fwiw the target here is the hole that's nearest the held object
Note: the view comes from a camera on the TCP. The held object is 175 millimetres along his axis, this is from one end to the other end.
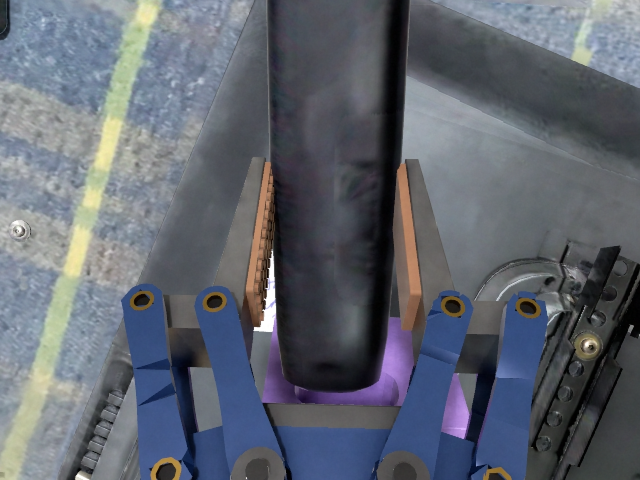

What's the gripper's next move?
Swing the held object's rear end 2 degrees right and 5 degrees toward the camera, pivoting on its leading end. Move the held object 0.7 cm right and 0.2 cm away from the camera. Then push it straight in.

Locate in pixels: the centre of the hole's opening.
[346, 387]

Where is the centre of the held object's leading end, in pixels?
[331, 378]

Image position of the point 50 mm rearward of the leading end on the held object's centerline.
[333, 279]

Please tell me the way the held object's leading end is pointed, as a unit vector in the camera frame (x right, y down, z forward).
[0.00, 0.90, 0.45]

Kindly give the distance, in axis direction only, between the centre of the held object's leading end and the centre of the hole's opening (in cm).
0.7 cm

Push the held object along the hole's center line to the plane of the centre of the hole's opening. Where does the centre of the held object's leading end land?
[330, 390]

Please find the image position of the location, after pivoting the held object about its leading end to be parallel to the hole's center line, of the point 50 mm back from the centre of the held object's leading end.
[337, 285]
